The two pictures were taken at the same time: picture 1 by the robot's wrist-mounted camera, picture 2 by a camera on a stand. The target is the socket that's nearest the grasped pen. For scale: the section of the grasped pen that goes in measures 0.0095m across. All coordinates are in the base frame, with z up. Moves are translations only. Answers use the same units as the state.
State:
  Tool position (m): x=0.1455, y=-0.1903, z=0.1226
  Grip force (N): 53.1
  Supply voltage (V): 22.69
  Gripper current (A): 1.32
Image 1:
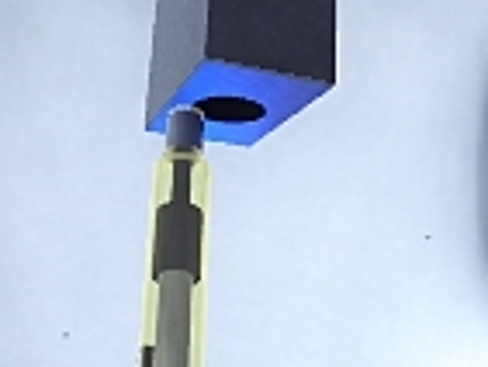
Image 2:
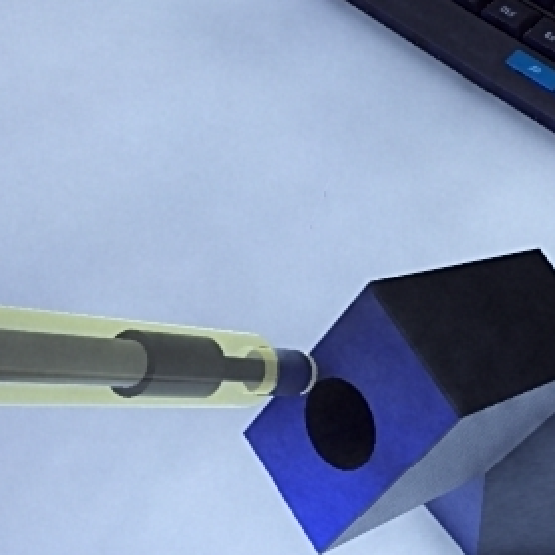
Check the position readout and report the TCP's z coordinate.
0.1226
